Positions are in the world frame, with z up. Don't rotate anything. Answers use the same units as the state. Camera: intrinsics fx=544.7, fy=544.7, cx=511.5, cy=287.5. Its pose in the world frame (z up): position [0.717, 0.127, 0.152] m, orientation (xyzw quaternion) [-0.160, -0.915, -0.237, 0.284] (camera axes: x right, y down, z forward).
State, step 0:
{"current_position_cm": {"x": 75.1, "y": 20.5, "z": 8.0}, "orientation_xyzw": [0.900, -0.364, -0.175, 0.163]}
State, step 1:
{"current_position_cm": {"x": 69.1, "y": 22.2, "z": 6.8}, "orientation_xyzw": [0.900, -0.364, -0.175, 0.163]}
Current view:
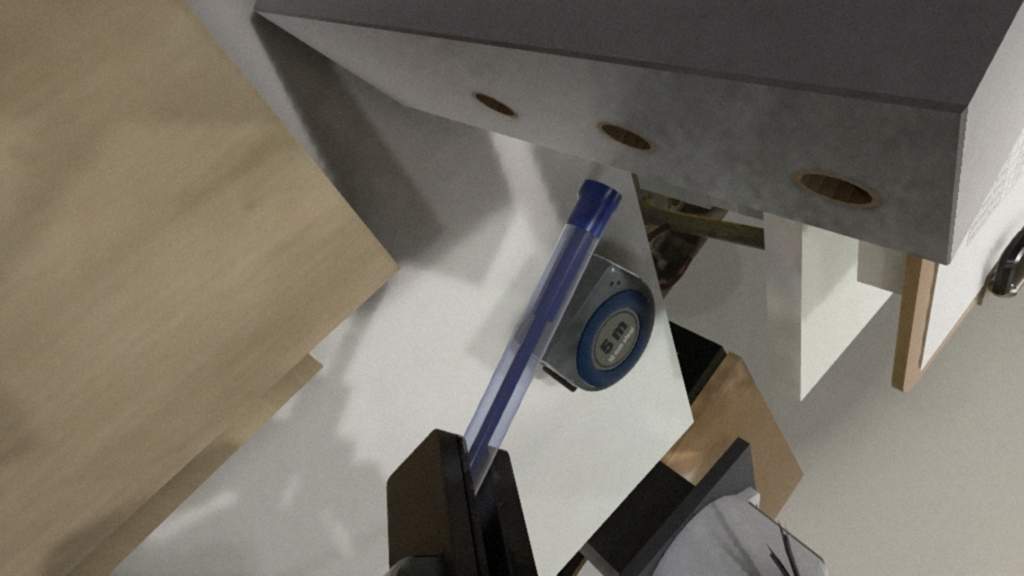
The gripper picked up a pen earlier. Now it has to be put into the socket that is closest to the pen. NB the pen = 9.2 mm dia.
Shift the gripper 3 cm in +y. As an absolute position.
{"x": 69.1, "y": 25.2, "z": 6.8}

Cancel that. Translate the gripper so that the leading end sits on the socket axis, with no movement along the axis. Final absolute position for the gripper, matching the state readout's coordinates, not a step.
{"x": 69.4, "y": 21.9, "z": 7.1}
